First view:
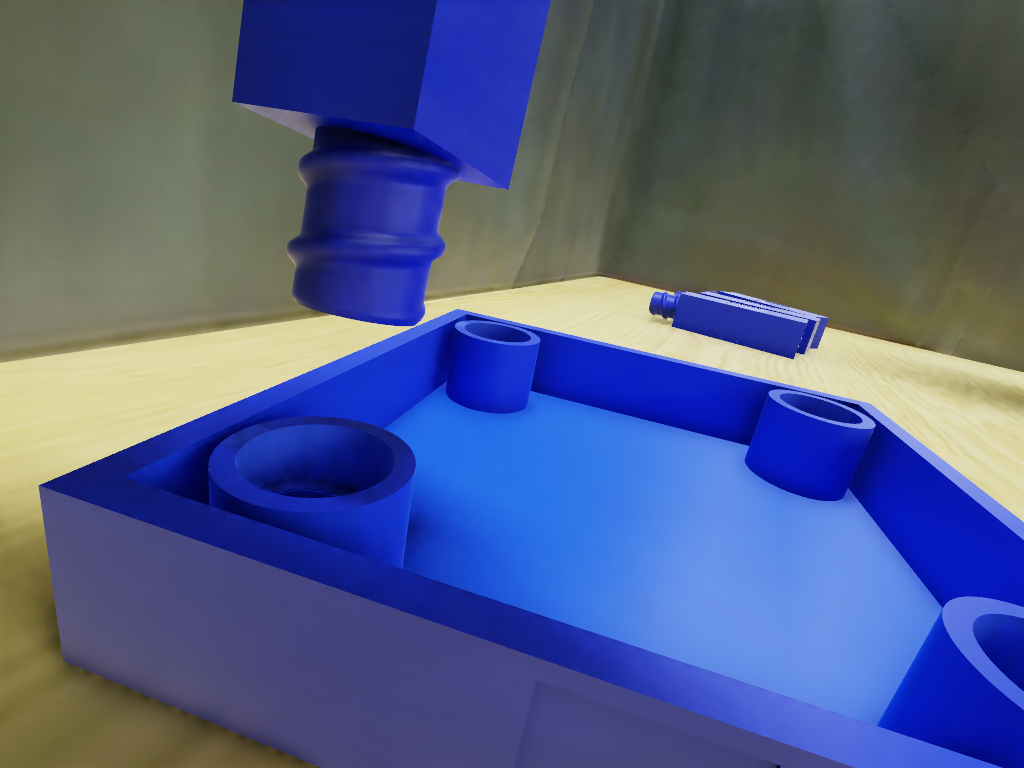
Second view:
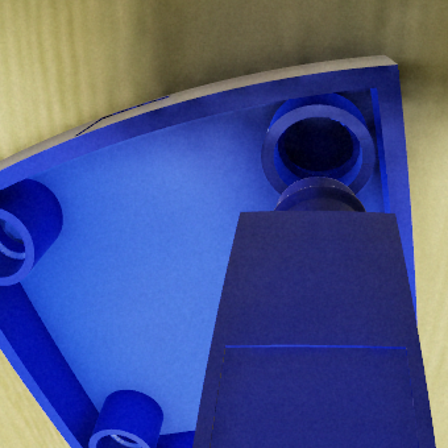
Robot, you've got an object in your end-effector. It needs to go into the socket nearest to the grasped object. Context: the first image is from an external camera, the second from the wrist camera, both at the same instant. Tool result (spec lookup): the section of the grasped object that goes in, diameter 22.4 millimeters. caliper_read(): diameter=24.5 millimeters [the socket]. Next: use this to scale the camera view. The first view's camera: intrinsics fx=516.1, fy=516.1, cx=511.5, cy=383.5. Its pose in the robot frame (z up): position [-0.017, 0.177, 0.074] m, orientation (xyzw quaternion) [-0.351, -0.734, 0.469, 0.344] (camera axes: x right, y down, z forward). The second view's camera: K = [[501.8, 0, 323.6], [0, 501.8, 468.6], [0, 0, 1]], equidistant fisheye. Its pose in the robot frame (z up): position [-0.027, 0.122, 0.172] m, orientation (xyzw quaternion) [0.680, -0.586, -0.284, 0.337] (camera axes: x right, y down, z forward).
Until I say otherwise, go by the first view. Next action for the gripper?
Swing the object's rear end 5.2 degrees left and 5.7 degrees to the near side, pivoting on its leading end. Move the object 4 mm left and 5 mm to the near side. Then push it straight in.
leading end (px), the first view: (358, 311)
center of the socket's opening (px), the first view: (319, 456)
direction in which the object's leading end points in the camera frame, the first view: [-0.23, 0.95, 0.20]
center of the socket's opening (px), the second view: (318, 157)
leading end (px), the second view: (317, 210)
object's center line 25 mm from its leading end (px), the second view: (316, 270)
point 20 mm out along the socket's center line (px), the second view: (317, 180)
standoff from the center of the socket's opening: 24 mm
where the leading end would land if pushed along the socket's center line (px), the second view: (317, 180)
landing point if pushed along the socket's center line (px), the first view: (348, 442)
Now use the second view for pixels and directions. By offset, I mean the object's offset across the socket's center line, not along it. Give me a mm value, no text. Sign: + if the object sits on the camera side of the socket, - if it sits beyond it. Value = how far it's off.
-7
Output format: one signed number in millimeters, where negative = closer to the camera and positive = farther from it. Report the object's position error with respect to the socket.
7
